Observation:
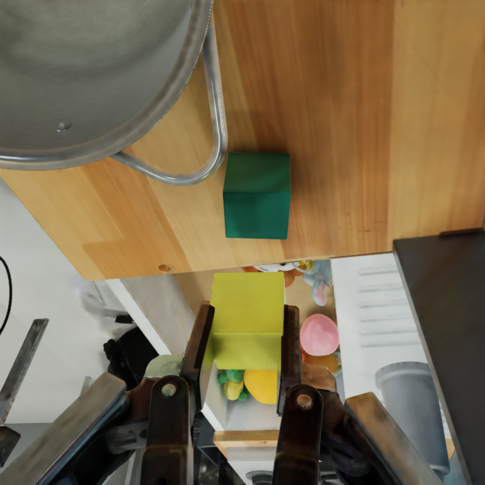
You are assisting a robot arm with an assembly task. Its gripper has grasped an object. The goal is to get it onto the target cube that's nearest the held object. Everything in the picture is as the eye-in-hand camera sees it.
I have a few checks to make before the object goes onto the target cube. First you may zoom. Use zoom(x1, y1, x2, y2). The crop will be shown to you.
zoom(120, 180, 370, 430)
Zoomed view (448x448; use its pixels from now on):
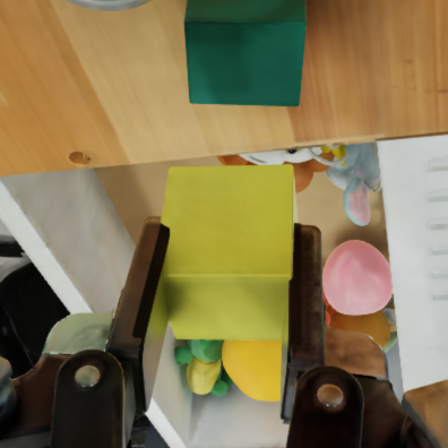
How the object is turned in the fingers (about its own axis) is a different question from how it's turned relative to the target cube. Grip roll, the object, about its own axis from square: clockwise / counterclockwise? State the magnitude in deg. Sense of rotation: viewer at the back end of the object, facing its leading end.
counterclockwise, 7°
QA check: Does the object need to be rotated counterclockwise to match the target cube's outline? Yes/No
No
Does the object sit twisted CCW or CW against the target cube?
It sits twisted 6° CCW.
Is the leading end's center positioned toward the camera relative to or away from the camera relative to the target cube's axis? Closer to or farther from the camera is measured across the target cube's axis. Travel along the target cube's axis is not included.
away
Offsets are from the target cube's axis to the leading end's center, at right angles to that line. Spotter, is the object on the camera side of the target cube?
No
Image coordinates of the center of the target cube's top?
(244, 66)
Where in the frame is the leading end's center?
(237, 201)
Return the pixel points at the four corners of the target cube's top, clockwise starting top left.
(182, 20), (307, 23), (299, 108), (188, 105)
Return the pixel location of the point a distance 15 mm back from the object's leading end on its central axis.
(233, 254)
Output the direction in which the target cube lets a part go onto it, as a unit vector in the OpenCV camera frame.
[0.06, -0.73, 0.68]
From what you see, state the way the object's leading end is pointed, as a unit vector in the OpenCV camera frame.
[0.08, -0.73, 0.67]
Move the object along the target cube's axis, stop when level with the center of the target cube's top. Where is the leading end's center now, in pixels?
(241, 114)
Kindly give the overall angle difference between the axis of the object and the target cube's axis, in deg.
1°
